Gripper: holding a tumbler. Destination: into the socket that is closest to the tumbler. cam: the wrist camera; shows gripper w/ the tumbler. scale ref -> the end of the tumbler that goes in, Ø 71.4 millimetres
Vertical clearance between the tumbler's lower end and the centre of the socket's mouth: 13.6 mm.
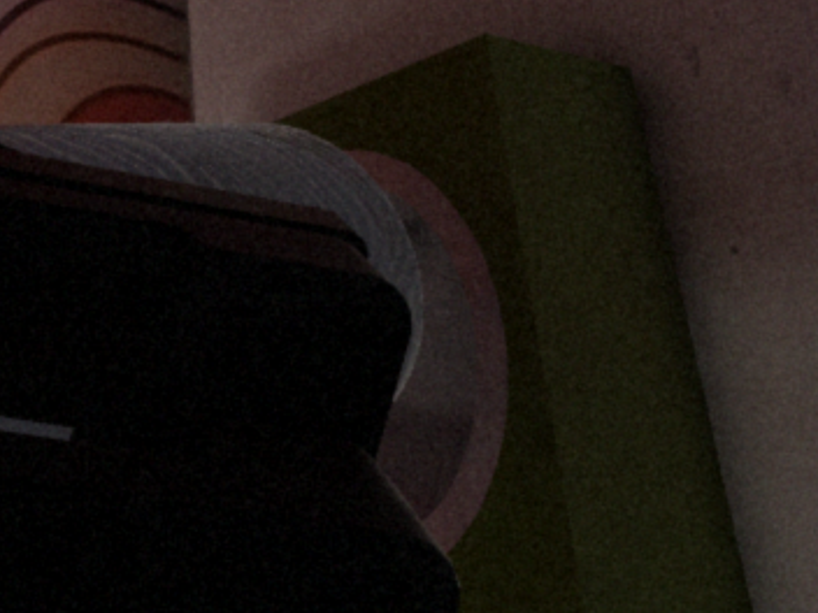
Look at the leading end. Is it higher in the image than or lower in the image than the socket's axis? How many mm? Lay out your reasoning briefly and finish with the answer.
Leading end at [277, 276], socket at [343, 354]
Gap along the axis ≈ 13.6 mm
Pushed straight in, it lands at [327, 284]
Its miss has a component of 67.5 px up in the image
Scale that way ≈ 4.73 px/mm
Offset = 67.5 / 4.73 = 14.3 mm
Answer: Higher, 14.3 mm
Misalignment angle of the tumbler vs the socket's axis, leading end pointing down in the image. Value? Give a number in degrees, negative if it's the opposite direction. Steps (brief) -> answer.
Leading end at [277, 276]
10 mm back along its center line: [251, 283]
If it were straight, that would be at [239, 271]
The difference has a component of 11.0 px down in the image
At about 4.78 px/mm, that's 11.0 / 4.78 = 2.3 mm
Its back end leans asin(2.3 / 10) = 13° that way, so its leading end points up in the image
Answer: -13
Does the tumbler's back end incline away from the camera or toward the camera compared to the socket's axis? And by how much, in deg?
Toward, 20°
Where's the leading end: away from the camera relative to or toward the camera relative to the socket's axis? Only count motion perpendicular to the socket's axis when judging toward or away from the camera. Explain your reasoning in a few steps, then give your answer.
Leading end at [277, 276], socket at [343, 354]
Gap along the axis ≈ 13.6 mm
Pushed straight in, it lands at [327, 284]
Its miss has a component of 18.4 px away from the camera
Scale that way ≈ 3.13 px/mm
Offset = 18.4 / 3.13 = 5.9 mm
Answer: Away
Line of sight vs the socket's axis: 49°
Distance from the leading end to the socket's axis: 15.4 mm
